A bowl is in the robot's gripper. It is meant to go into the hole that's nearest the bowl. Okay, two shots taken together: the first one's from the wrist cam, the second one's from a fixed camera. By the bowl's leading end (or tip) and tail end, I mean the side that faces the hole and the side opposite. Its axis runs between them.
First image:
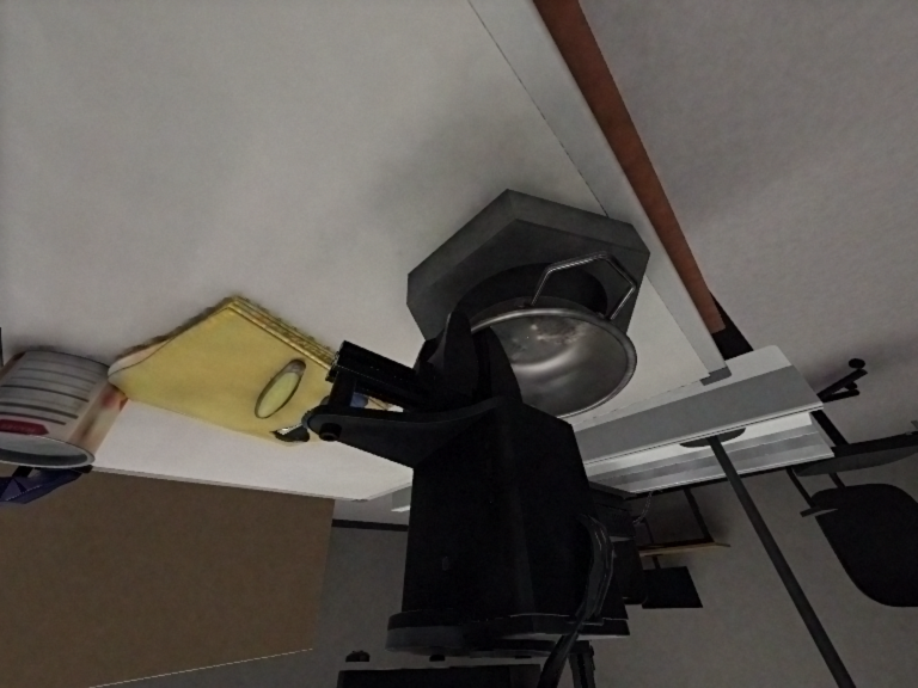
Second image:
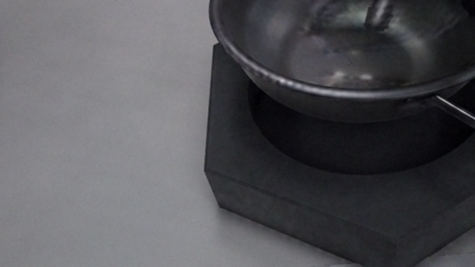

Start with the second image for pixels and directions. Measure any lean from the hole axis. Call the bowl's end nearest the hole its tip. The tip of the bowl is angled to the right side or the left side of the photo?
It is angled to the left side.

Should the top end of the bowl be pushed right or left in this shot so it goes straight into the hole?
Left.

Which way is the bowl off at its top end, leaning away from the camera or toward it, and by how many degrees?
Away from the camera, 3°

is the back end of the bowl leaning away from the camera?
yes

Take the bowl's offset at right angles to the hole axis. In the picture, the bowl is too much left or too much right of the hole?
Too much left

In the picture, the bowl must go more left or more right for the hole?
More right

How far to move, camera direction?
3.2 mm toward the camera.
